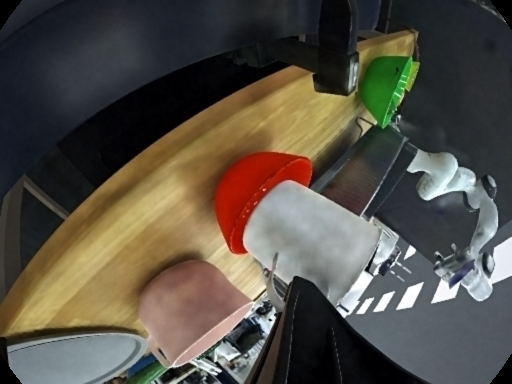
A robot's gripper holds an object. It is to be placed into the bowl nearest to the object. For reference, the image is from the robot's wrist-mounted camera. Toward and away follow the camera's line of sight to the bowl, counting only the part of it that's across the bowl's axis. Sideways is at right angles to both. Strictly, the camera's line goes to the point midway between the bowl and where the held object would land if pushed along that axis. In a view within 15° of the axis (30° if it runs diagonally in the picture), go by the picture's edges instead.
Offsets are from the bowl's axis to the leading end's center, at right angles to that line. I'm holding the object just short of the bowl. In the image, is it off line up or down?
down
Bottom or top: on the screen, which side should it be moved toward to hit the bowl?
top
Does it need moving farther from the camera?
Yes.
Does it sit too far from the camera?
No.
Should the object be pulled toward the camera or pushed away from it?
pushed
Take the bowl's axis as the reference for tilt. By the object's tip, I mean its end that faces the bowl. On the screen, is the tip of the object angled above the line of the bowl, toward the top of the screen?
No
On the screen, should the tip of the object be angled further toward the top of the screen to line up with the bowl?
Yes
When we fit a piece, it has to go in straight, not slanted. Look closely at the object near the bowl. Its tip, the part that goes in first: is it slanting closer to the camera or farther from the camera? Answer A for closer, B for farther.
B
